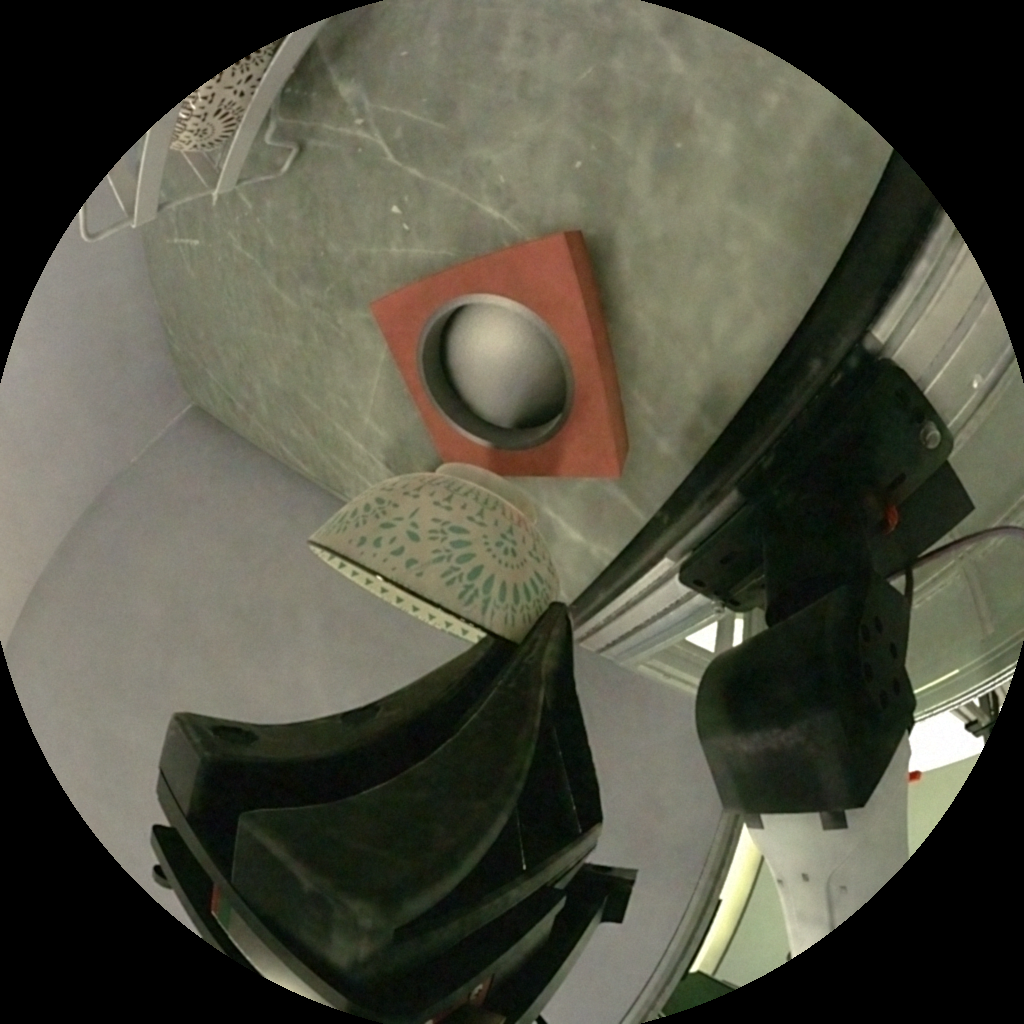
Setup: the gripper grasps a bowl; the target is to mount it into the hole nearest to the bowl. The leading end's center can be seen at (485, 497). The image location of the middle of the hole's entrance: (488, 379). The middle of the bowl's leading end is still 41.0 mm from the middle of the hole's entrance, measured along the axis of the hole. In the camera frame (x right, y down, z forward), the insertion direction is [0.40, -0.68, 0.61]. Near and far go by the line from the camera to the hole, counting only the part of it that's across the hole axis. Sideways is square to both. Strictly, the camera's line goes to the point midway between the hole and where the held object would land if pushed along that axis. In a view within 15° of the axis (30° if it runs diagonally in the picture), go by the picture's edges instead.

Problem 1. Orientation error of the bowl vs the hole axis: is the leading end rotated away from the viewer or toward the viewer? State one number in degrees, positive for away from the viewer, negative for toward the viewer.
-12
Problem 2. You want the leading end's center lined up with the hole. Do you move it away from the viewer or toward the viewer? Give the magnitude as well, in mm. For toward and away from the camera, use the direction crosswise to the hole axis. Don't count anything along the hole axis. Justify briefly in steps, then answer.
Leading end at (485, 497), hole at (488, 379)
Gap along the axis ≈ 41.0 mm
Pushed straight in, it lands at (518, 448)
Its miss has a component of 34.9 px away from the viewer
Scale that way ≈ 1.45 px/mm
Offset = 34.9 / 1.45 = 24.1 mm
Final answer: toward, 24.1 mm
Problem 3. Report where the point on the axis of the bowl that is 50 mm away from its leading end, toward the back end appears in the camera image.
(437, 590)
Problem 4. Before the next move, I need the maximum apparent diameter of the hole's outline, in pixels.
158 px
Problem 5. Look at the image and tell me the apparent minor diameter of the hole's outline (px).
127 px
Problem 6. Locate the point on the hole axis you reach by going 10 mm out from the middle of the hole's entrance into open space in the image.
(479, 387)
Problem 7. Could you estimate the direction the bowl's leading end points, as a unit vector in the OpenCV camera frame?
[0.39, -0.82, 0.41]
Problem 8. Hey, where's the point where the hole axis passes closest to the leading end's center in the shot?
(445, 420)
